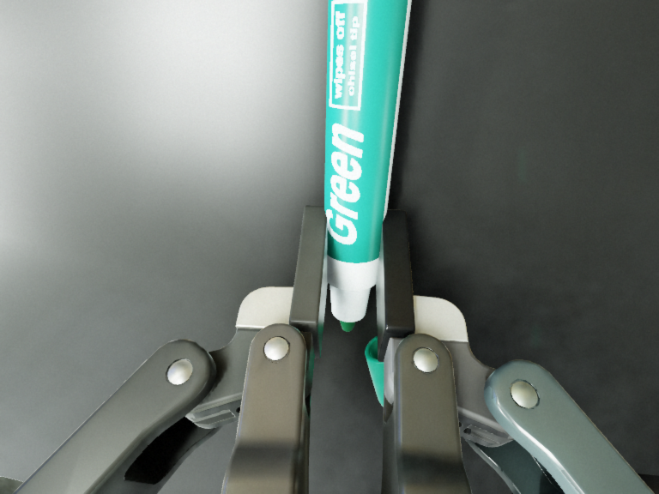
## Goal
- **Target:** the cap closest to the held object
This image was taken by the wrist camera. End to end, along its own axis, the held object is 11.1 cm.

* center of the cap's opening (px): (386, 346)
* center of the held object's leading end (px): (347, 329)
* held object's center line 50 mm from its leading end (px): (356, 185)
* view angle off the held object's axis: 50 degrees
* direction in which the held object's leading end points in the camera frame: [-0.03, 0.89, 0.46]
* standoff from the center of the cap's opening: 12.9 mm
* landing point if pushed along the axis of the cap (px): (360, 357)

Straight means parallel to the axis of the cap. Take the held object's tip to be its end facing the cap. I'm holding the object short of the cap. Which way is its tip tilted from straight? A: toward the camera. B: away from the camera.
B

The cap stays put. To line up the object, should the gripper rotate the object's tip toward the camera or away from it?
Rotate the tip 9° toward the camera.

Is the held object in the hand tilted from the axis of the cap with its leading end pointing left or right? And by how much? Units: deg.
left, 22 degrees

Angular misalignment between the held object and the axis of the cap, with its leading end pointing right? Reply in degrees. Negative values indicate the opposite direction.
-22
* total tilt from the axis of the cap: 24 degrees
